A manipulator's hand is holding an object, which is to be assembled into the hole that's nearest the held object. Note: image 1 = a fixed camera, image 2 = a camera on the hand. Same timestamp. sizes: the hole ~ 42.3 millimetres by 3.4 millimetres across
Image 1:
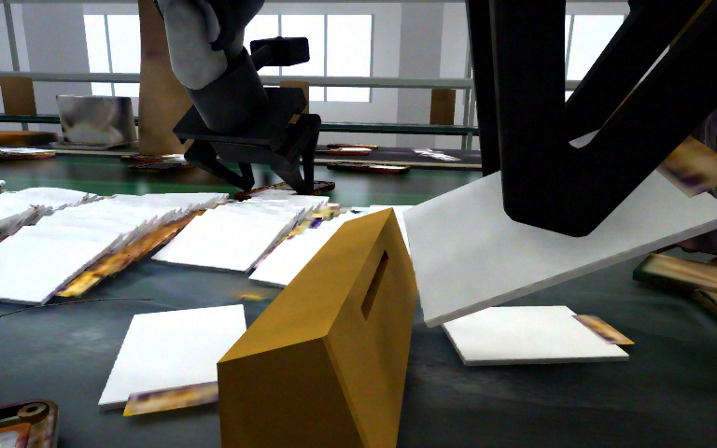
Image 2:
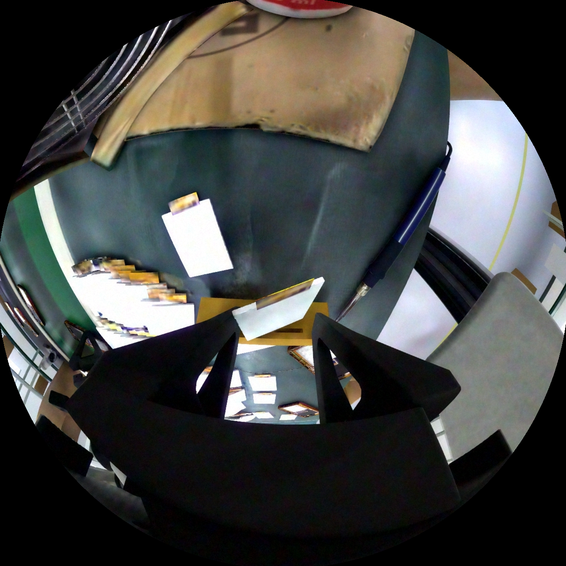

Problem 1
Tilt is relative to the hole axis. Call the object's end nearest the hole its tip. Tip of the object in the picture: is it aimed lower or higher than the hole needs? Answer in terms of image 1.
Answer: lower

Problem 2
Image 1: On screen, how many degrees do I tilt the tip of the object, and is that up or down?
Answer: 6°, up

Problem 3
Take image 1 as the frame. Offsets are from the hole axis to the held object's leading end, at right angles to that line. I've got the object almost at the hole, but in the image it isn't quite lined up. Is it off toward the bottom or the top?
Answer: top

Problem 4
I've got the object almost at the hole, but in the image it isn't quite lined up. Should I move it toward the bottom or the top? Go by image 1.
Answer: bottom

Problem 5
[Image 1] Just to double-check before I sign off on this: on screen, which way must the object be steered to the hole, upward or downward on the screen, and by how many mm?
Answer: Downward, 1.8 mm
